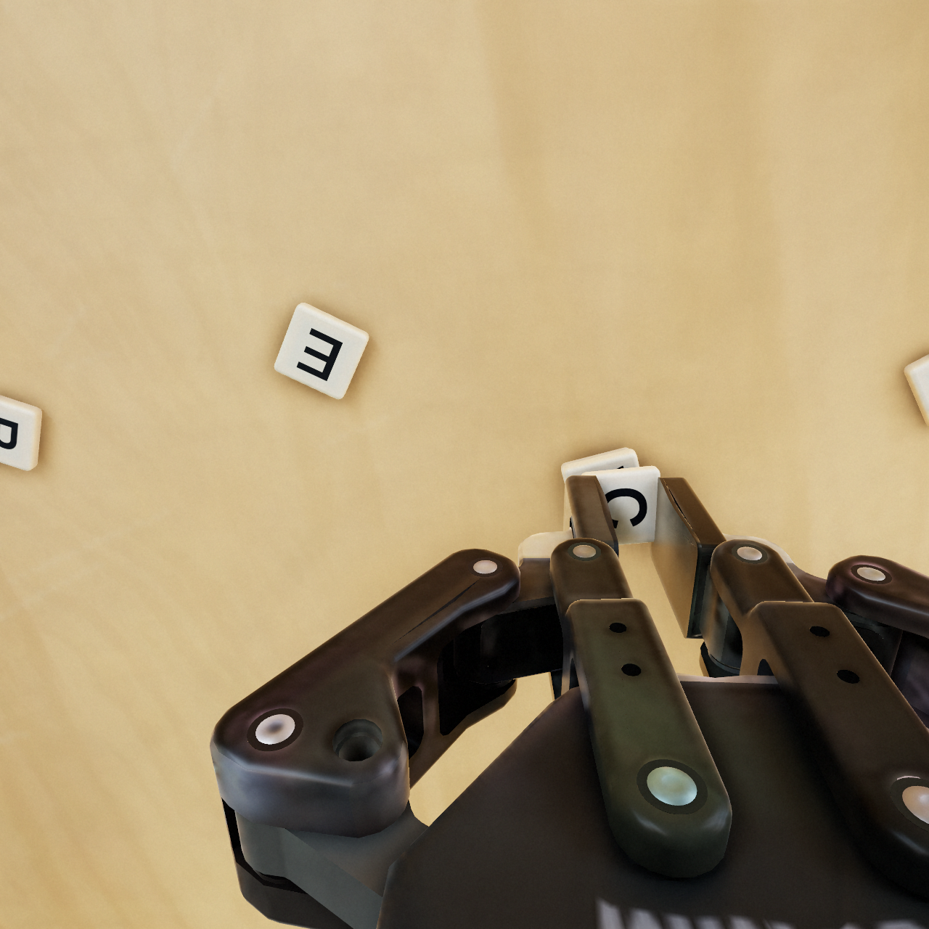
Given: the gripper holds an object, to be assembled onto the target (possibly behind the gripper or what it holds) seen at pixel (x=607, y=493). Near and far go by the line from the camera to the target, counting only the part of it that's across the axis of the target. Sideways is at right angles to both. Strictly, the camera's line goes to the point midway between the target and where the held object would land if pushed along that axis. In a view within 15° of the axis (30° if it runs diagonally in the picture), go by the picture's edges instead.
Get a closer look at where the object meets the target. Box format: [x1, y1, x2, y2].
[500, 390, 700, 590]
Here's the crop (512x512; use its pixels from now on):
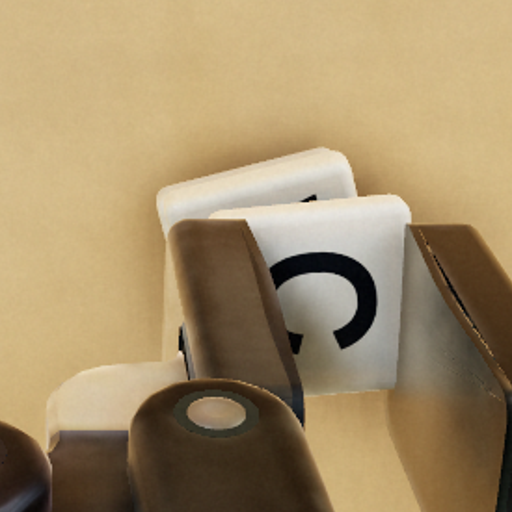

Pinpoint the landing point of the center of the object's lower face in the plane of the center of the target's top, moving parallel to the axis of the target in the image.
[296, 256]

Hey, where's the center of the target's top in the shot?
[276, 265]

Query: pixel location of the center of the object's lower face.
[308, 292]

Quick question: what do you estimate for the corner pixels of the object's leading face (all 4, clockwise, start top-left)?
[203, 209], [402, 190], [410, 374], [217, 391]

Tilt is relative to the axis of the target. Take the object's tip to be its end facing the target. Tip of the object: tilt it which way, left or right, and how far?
3° to the right

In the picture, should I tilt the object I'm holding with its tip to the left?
No

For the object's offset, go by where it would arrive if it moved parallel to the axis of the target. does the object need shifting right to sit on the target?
no

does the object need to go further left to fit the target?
yes

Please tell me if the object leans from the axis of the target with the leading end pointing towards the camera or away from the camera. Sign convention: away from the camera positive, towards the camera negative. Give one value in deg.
9

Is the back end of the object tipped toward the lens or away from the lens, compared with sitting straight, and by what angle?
Toward the lens, 9°

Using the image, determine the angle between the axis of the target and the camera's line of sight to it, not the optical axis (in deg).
29°

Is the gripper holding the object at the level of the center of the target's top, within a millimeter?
No

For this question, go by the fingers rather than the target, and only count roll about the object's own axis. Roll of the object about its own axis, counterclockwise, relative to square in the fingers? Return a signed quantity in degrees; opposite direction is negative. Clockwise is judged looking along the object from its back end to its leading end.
6

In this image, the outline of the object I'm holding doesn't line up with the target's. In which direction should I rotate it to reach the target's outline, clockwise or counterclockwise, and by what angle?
Counterclockwise, 10°.

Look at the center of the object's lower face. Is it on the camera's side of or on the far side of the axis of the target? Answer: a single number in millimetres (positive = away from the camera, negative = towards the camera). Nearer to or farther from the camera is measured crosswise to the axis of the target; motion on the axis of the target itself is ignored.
0

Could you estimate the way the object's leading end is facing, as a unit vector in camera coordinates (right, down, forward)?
[0.05, -0.26, 0.96]

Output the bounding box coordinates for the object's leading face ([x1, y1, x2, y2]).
[203, 190, 410, 391]

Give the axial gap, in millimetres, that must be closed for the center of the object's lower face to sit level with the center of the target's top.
8 mm
